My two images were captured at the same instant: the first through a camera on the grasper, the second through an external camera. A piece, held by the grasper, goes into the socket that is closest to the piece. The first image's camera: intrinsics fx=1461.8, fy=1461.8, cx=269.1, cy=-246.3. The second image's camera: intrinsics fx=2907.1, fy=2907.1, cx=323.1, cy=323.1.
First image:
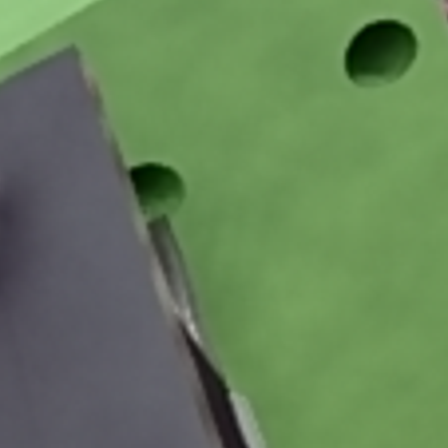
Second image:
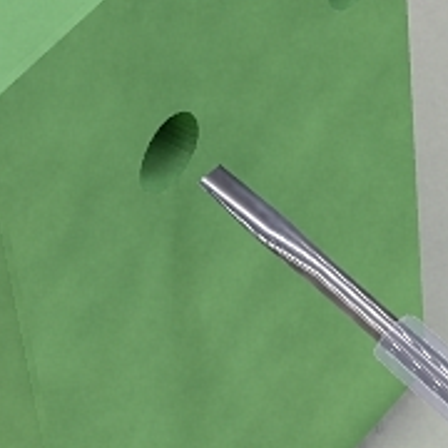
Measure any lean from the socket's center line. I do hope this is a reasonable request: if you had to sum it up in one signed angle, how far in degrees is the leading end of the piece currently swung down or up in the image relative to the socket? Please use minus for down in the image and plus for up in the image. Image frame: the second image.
+16°
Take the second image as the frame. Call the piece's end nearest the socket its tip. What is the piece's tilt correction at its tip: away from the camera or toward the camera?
The tip needs 15° away from the camera.
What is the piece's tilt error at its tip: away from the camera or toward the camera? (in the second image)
The tip is off by 15° toward the camera.
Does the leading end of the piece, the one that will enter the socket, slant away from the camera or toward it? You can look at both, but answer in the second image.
toward
